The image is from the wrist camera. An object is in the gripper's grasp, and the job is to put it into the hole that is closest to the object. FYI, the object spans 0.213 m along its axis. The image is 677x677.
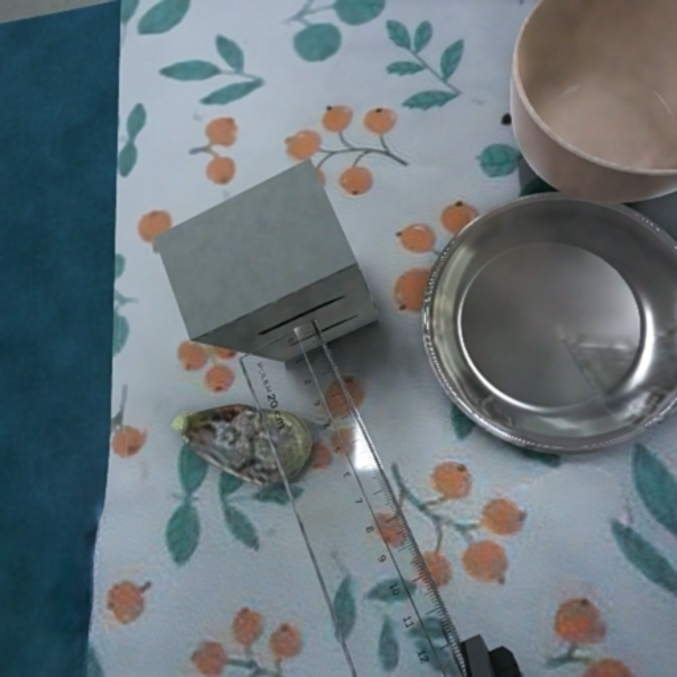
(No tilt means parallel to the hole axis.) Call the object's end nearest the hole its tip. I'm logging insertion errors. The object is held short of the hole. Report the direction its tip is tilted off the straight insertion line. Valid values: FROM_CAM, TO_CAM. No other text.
FROM_CAM

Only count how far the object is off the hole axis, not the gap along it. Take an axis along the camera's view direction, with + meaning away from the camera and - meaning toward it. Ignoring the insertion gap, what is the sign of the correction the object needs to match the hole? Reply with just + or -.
-

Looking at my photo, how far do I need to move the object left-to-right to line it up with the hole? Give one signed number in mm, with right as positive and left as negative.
+13.7 mm
